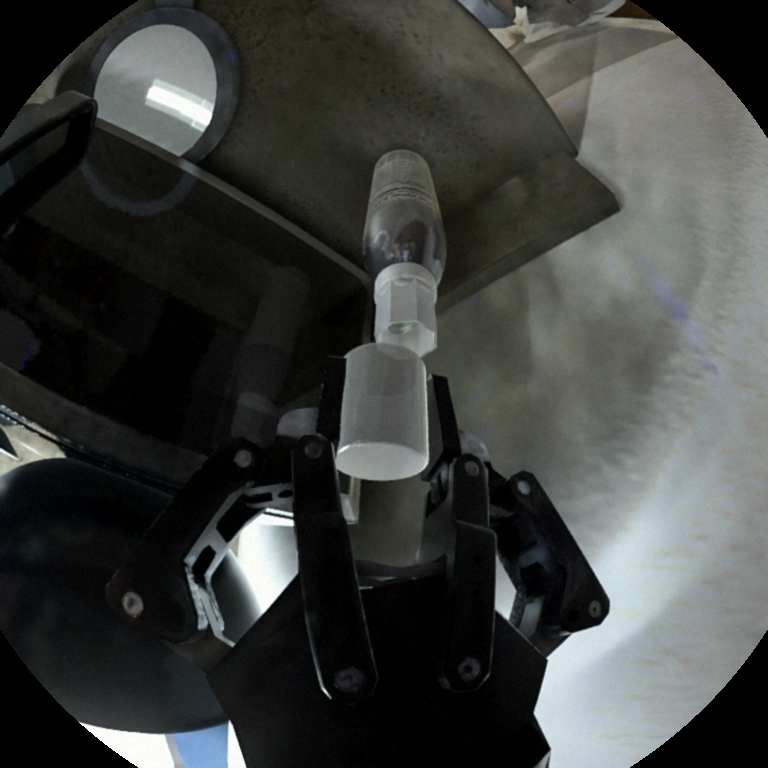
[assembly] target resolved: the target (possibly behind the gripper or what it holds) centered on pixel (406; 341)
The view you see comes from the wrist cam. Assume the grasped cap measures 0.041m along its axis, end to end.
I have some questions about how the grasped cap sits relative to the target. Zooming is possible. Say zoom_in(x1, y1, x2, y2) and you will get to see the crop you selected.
zoom_in(270, 250, 520, 500)
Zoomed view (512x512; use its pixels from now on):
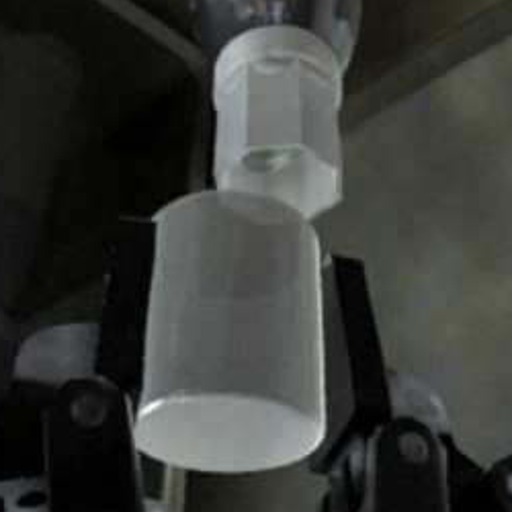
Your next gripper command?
Tilt the grasped cap's rear end 7° away from the camera, pivoting on its leading end. Move the grasped cap 10.3 mm right and 3.1 mm away from the camera. Then guide it straight on.
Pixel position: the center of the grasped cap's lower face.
(230, 251)
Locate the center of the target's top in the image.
(279, 186)
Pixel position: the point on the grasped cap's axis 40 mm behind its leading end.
(225, 435)
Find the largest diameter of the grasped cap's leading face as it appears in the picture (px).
176 px
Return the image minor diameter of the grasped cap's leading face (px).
113 px
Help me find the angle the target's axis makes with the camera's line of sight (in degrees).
51°
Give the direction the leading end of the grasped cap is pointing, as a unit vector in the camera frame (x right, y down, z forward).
[0.02, -0.79, 0.61]
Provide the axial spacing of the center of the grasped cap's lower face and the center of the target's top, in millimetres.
19.5 mm
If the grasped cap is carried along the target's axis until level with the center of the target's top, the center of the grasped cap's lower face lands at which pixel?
(232, 177)
